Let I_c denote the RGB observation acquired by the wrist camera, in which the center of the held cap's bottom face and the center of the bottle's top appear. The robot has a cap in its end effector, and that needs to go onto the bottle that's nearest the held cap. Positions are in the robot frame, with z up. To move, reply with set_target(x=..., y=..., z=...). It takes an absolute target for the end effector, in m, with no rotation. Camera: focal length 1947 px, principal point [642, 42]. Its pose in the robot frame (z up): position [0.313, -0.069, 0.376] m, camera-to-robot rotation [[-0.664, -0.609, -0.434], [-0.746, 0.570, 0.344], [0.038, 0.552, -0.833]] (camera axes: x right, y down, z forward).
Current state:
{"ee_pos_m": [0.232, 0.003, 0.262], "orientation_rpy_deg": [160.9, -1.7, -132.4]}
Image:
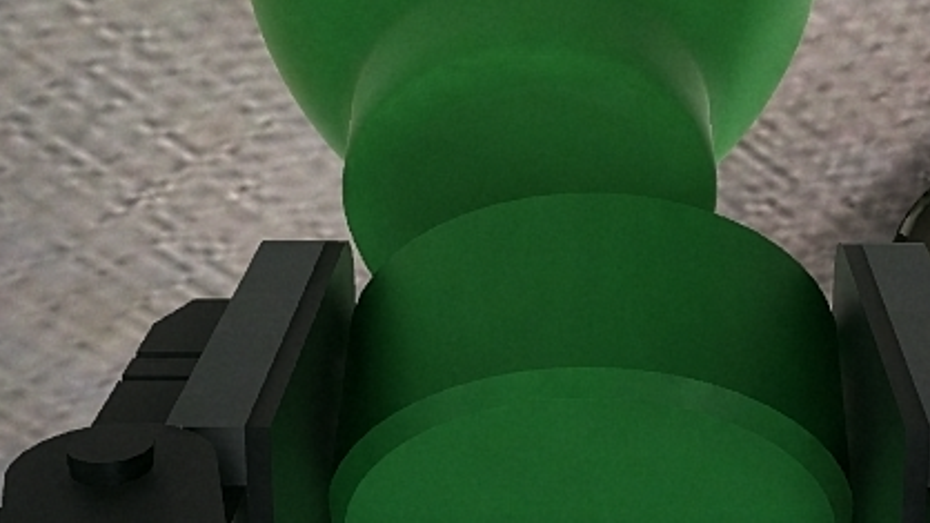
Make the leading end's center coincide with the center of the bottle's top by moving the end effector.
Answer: set_target(x=0.236, y=0.007, z=0.244)
